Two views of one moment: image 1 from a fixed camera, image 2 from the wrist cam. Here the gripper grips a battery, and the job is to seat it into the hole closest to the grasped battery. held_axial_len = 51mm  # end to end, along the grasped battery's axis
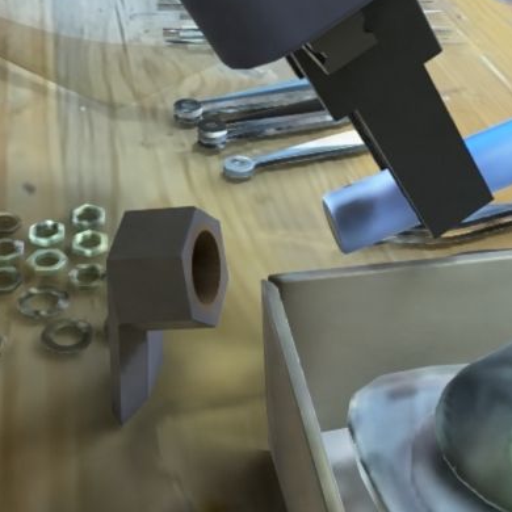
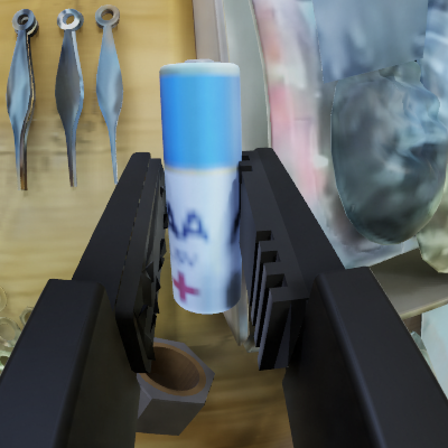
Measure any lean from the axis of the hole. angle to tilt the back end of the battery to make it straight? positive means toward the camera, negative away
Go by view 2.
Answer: -14°

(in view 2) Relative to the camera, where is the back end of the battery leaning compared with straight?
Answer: Toward the camera

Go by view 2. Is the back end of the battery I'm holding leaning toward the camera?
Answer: Yes.

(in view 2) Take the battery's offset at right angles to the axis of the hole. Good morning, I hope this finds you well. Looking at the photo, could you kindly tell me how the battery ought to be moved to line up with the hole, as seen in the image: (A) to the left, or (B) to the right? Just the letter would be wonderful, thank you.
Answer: B

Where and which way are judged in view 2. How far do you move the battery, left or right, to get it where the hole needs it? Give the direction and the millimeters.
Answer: 1.1 mm right

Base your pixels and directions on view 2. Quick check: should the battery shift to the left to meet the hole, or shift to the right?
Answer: It should shift to the right.

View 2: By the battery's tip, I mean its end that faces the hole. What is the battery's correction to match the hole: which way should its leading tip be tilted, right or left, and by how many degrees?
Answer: Left, 24 degrees

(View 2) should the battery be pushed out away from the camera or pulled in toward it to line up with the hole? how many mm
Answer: pushed out away from the camera, 7.5 mm

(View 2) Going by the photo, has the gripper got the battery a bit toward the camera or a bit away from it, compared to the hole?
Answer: A bit toward the camera, 7.5 mm.
